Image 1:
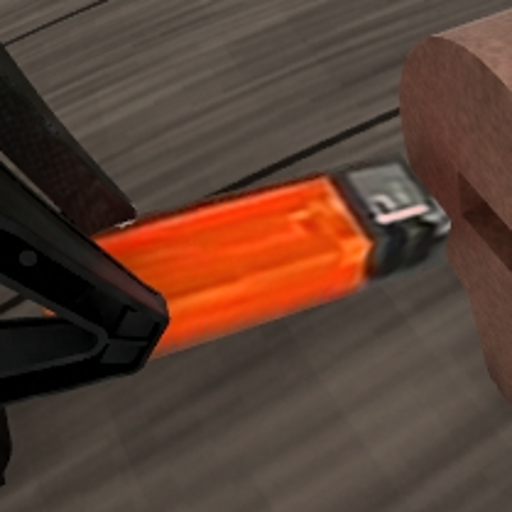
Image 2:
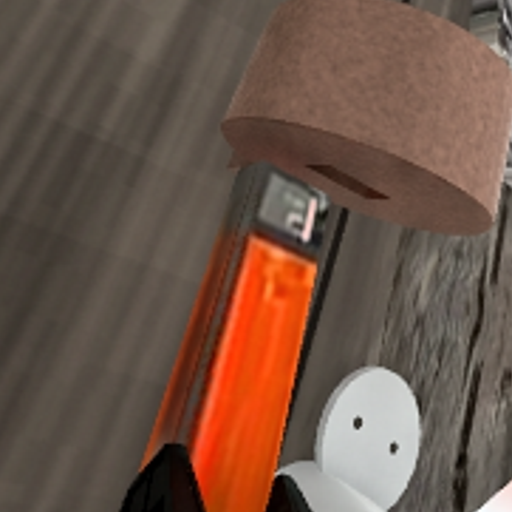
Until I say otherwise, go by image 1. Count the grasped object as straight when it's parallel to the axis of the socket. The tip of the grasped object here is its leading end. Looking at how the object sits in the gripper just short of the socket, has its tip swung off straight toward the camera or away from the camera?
Its tip has swung 9.9° away from the camera.
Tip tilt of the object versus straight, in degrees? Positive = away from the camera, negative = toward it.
+9.9°
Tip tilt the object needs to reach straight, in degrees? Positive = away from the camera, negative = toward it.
-9.9°
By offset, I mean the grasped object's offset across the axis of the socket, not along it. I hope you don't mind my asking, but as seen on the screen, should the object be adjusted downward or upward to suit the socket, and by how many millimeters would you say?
Downward, 9.8 mm
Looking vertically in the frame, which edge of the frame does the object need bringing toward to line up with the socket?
The bottom edge
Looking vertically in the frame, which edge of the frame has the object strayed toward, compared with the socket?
The top edge
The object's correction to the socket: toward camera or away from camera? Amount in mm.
Toward camera, 13.3 mm.
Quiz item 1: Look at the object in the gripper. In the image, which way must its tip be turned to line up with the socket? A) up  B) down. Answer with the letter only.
A
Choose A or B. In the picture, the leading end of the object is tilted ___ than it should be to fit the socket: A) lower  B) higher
A
